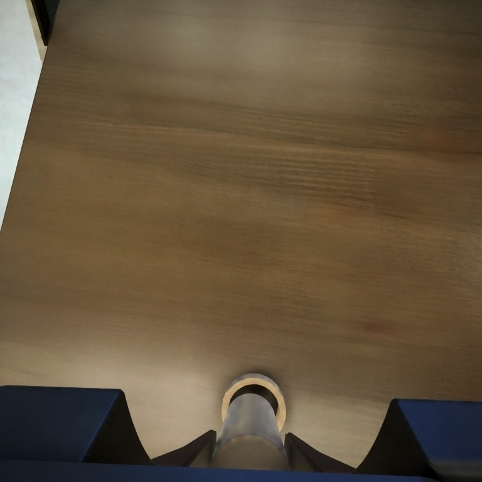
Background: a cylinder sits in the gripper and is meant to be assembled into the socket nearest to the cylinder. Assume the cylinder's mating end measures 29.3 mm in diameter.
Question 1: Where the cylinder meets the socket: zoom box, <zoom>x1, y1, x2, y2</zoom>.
<zoom>170, 340, 310, 480</zoom>
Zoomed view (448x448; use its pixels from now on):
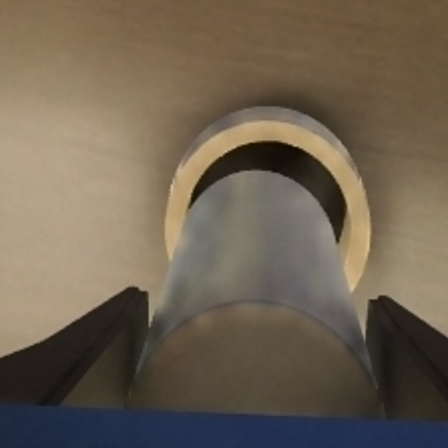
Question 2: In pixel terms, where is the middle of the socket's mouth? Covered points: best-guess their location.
(267,228)
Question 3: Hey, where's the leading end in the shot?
(257,254)
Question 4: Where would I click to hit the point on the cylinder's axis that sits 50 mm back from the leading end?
(257,341)
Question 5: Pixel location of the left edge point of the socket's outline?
(184,228)
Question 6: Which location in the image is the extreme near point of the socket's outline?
(266,140)
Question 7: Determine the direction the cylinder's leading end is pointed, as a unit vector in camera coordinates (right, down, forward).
[0.03, 0.25, 0.97]
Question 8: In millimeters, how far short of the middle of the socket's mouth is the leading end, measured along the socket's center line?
15 mm
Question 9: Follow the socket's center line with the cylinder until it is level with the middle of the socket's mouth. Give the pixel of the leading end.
(257,230)
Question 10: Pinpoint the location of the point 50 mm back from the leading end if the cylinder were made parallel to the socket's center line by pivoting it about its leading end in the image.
(257,372)
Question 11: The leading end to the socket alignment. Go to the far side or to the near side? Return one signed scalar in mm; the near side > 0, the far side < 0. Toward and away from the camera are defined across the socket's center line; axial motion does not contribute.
0
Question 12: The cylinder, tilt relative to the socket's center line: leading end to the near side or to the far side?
Far side
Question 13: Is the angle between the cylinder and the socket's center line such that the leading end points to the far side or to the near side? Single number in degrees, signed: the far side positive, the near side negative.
5
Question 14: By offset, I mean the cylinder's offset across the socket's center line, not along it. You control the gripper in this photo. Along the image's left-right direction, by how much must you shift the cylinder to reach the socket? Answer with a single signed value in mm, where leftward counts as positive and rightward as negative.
-2 mm
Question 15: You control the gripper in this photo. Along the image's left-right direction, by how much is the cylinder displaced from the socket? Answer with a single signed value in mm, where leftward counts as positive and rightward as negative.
+2 mm
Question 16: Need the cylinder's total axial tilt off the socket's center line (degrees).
5°
